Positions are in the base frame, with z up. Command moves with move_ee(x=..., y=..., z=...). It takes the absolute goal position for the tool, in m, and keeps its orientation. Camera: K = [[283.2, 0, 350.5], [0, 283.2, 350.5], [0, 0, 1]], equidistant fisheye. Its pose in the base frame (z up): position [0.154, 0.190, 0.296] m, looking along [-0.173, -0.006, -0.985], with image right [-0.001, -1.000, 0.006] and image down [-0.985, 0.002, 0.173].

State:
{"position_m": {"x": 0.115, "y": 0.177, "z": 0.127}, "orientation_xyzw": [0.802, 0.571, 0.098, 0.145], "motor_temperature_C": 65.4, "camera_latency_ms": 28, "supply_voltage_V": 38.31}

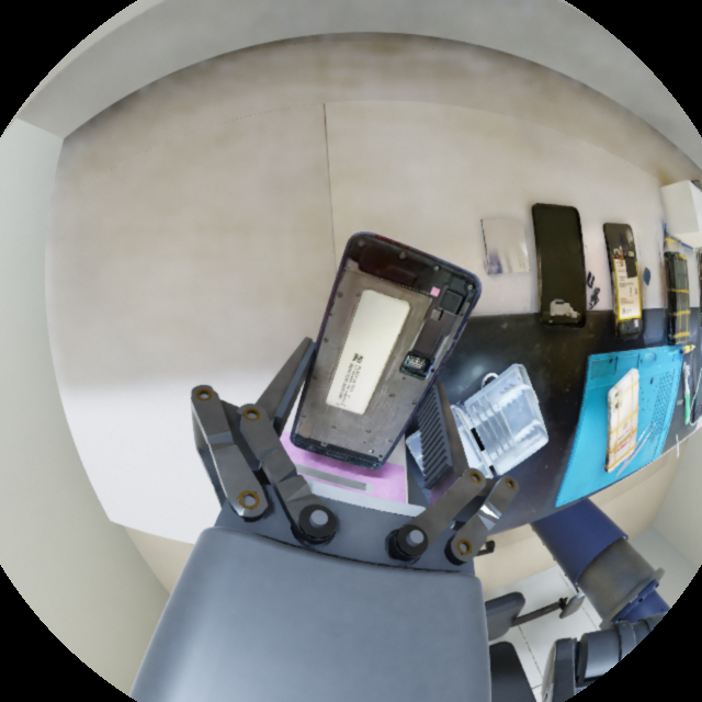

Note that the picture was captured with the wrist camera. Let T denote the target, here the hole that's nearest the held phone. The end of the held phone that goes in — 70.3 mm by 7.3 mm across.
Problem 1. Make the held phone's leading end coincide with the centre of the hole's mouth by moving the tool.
move_ee(x=0.092, y=0.186, z=0.121)

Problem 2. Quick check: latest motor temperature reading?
65.4 C
